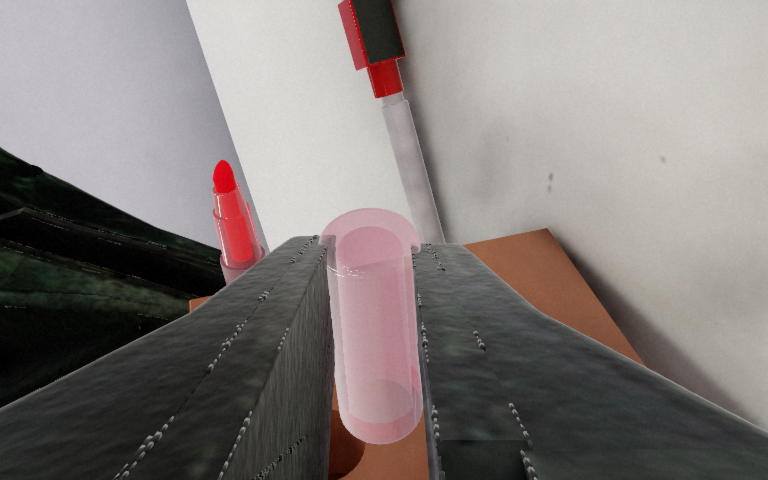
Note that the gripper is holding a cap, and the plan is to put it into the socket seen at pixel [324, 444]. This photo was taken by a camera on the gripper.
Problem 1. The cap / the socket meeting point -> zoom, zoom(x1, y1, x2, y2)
zoom(190, 90, 580, 480)
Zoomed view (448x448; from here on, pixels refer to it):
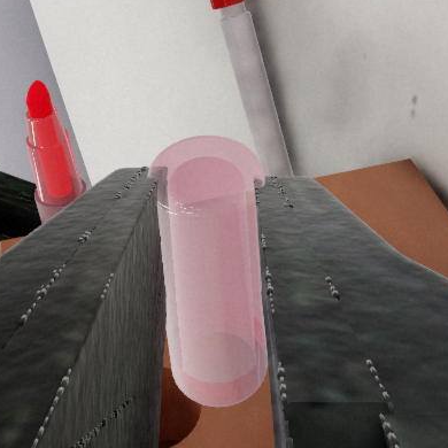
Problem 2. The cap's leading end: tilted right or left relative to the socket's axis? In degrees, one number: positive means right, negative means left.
0
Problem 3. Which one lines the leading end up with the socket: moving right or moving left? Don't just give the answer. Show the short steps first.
Leading end at (219, 363), socket at (154, 407)
Gap along the axis ≈ 16.2 mm
Pushed straight in, it lands at (223, 424)
Its miss has a component of 66.6 px right
Scale that way ≈ 6.28 px/mm
Offset = 66.6 / 6.28 = 10.6 mm
So: Left
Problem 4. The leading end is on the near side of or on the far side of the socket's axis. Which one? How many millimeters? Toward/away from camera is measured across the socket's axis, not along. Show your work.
Leading end at (219, 363), socket at (154, 407)
Gap along the axis ≈ 16.2 mm
Pushed straight in, it lands at (223, 424)
Its miss has a component of 27.2 px to the near side
Scale that way ≈ 5.58 px/mm
Offset = 27.2 / 5.58 = 4.9 mm
So: Near side, 4.9 mm
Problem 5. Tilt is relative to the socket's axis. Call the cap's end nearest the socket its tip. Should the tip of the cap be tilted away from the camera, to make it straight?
No
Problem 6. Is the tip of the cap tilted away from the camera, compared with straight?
Yes
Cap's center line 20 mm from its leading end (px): (213, 278)
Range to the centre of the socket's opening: 12.7 cm
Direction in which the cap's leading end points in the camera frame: [0.04, 0.71, 0.70]
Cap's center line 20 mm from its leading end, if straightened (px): (212, 269)
